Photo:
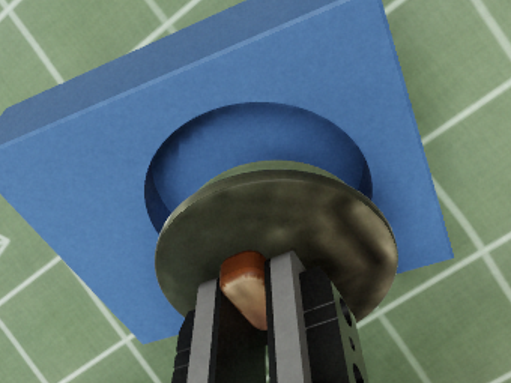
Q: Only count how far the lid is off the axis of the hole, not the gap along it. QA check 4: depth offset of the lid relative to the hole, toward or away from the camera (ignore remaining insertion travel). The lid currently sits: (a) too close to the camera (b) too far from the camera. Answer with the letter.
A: b
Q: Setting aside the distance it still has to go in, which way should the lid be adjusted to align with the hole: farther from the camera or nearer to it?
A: Nearer
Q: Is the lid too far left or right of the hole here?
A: right
